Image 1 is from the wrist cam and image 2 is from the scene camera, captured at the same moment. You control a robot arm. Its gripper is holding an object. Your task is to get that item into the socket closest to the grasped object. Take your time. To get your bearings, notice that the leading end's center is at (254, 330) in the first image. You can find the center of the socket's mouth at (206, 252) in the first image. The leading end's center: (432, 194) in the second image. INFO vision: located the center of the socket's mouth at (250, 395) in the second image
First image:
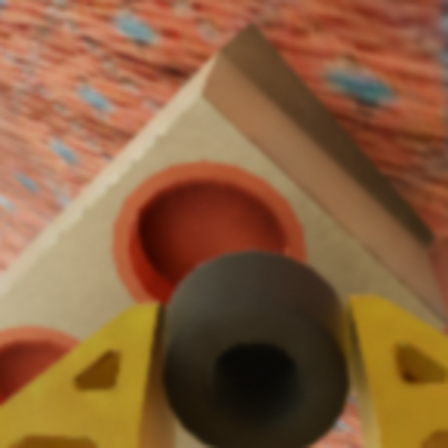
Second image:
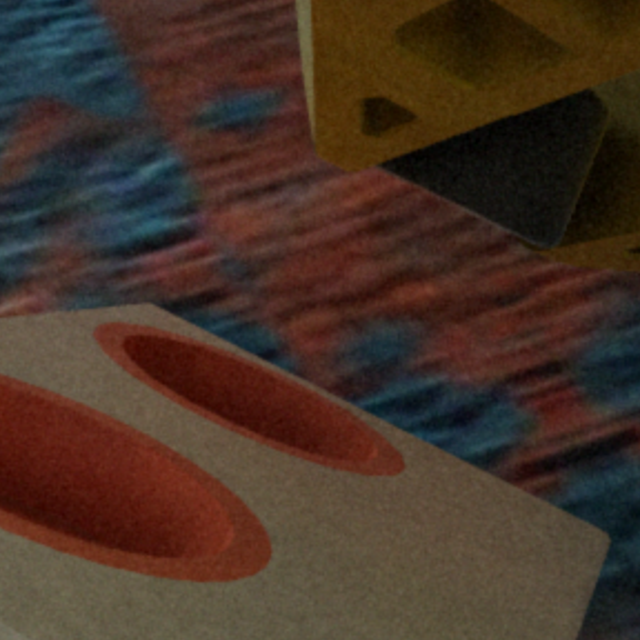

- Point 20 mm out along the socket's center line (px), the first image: (192, 313)
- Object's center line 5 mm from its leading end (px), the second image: (456, 145)
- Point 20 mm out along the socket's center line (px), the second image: (338, 202)
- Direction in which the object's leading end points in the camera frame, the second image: [-0.42, 0.87, 0.24]
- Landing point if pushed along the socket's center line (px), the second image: (326, 418)
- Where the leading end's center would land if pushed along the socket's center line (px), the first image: (262, 253)

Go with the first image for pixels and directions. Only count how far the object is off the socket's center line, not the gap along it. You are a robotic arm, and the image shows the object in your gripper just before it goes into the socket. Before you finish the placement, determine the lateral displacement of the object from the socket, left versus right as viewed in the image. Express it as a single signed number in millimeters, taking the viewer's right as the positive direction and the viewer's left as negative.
+9.1 mm

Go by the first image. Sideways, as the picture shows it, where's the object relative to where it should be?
Too far right

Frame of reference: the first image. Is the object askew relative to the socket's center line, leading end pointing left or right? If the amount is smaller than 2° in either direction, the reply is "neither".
Left

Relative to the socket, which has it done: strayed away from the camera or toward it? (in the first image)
toward

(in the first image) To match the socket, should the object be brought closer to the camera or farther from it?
Farther

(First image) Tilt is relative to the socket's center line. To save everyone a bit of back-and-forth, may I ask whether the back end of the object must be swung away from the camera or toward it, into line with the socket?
Away

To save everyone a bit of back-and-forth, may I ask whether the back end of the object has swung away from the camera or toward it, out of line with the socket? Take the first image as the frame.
Toward

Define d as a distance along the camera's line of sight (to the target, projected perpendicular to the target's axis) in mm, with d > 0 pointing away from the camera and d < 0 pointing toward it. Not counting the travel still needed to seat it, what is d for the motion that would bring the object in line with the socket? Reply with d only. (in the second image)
-5.2

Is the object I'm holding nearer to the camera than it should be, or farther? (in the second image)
It's farther than it should be.

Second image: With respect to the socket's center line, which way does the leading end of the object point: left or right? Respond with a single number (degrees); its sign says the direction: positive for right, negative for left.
-2
